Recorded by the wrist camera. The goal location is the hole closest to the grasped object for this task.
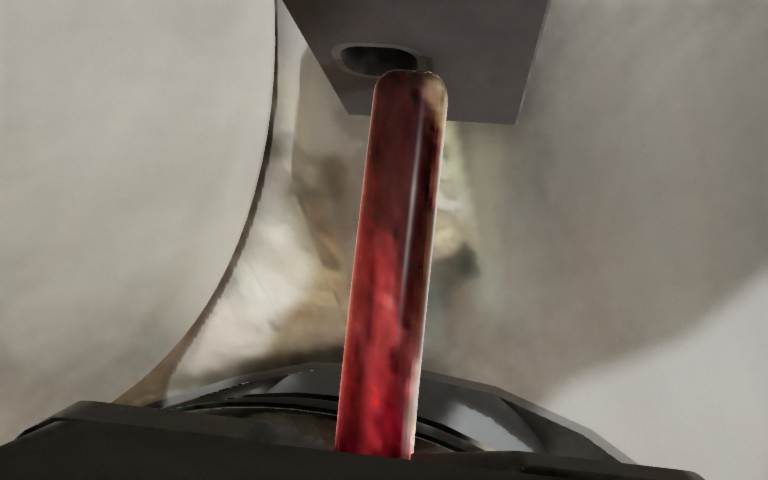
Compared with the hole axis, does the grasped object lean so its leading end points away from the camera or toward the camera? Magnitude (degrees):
toward, 1 degree

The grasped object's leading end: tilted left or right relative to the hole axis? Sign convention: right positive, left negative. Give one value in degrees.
0

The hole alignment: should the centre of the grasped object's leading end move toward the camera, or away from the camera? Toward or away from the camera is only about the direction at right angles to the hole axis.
away

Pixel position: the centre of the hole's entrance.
[379, 62]

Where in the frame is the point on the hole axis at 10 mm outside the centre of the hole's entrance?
[374, 107]

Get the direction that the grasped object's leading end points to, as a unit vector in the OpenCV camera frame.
[0.10, -0.99, 0.09]

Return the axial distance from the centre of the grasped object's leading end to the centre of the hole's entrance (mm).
2.8 mm

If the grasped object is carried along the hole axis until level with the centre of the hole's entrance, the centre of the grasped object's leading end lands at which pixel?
[414, 62]
